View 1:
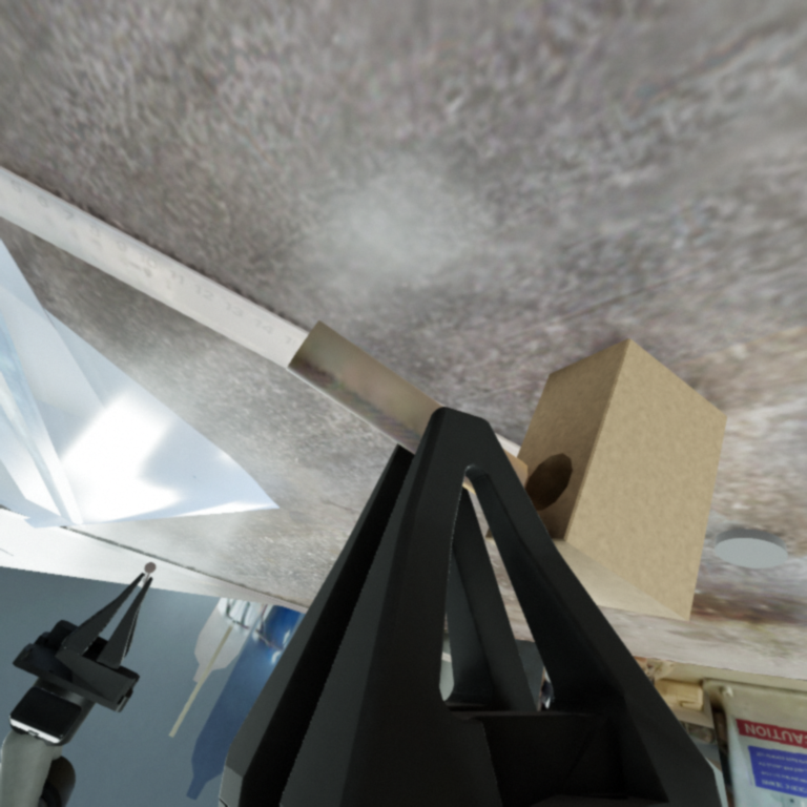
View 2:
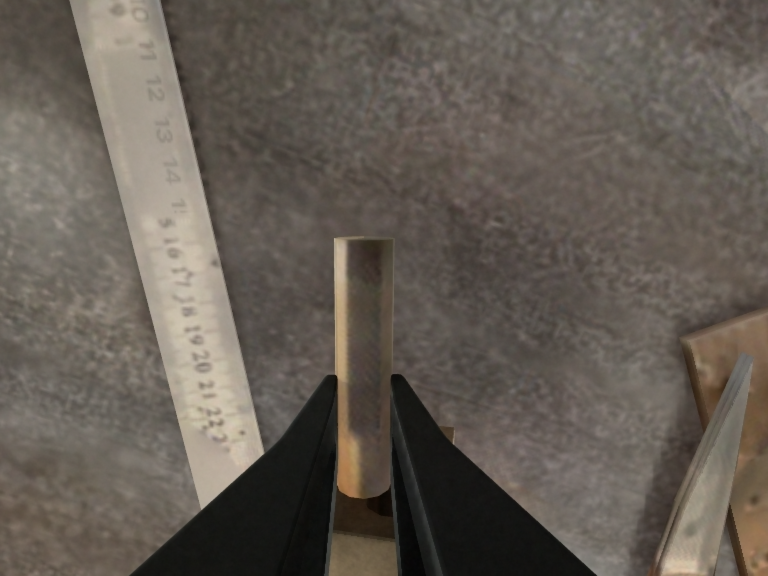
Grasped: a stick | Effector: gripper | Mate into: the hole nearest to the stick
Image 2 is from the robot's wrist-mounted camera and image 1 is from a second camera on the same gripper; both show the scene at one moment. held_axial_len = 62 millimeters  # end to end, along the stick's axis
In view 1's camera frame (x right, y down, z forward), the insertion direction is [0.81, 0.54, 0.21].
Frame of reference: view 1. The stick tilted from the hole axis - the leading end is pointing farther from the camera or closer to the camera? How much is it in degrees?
0 degrees
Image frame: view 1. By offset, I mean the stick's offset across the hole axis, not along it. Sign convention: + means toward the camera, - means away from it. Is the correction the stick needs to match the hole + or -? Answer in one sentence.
The correction is +.
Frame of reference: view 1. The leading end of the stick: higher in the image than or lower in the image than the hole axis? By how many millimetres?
lower, 5.8 mm
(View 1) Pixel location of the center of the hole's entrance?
[546, 482]
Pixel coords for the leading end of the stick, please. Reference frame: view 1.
[508, 484]
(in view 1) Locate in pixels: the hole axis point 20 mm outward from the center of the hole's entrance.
[483, 439]
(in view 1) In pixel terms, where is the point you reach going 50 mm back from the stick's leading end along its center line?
[346, 375]
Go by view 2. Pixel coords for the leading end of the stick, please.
[363, 482]
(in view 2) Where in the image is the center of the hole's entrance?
[395, 496]
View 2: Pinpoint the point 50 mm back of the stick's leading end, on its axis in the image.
[363, 289]
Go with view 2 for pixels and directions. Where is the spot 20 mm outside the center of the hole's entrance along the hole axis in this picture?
[395, 425]
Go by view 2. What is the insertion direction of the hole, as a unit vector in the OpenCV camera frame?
[0.00, 0.98, 0.18]
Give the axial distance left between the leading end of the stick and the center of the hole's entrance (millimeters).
5.0 mm
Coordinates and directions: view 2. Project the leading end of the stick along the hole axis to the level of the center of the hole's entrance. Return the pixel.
[364, 499]
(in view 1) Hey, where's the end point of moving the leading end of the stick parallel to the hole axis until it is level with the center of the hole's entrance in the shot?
[523, 494]
